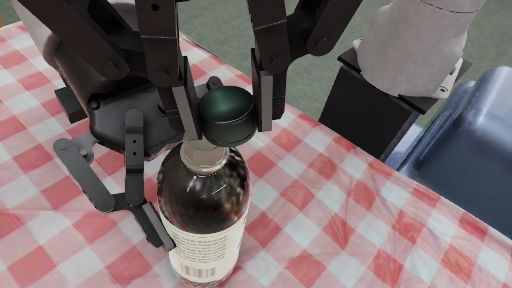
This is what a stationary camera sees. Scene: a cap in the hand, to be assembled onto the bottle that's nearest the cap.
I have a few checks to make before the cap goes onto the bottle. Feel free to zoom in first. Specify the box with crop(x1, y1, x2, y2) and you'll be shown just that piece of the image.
crop(130, 40, 280, 190)
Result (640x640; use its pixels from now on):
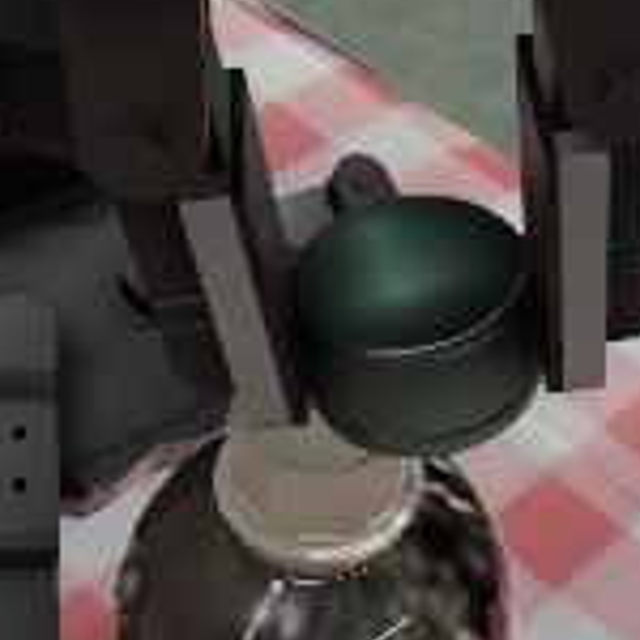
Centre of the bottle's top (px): [321, 404]
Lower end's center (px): [425, 370]
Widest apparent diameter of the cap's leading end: 235 px
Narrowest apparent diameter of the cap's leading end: 169 px
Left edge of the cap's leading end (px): [308, 376]
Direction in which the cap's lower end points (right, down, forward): [0.04, 0.65, 0.76]
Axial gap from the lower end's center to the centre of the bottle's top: 8.3 mm
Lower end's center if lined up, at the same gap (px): [322, 361]

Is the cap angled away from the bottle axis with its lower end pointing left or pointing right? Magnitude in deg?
Right, 9.5°
